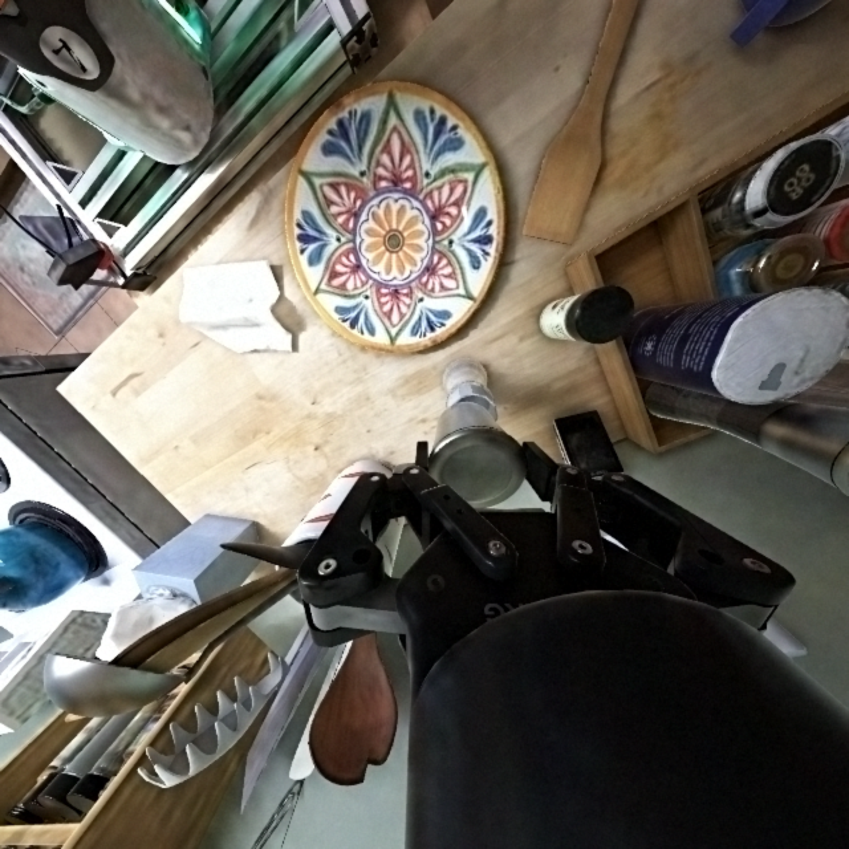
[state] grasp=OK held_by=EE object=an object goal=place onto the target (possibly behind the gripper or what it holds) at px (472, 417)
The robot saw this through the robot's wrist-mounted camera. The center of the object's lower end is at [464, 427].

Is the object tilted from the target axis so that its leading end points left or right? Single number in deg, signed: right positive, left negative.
-3.3

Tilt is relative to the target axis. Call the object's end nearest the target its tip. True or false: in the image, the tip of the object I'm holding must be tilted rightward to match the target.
True

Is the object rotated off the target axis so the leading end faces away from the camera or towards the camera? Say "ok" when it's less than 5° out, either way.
towards

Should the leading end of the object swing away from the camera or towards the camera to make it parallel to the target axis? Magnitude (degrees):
away, 8.6°

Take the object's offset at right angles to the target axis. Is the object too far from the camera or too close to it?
Too far from the camera, by 6.0 mm.
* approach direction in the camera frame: [0.11, -0.35, 0.93]
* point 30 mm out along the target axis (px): [475, 430]

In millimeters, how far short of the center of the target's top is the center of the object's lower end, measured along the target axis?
Unclear from this far: about 0 to 19 mm. A closer look would settle it.
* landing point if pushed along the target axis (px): [464, 425]
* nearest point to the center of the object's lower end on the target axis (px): [473, 419]
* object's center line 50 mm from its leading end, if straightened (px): [467, 454]
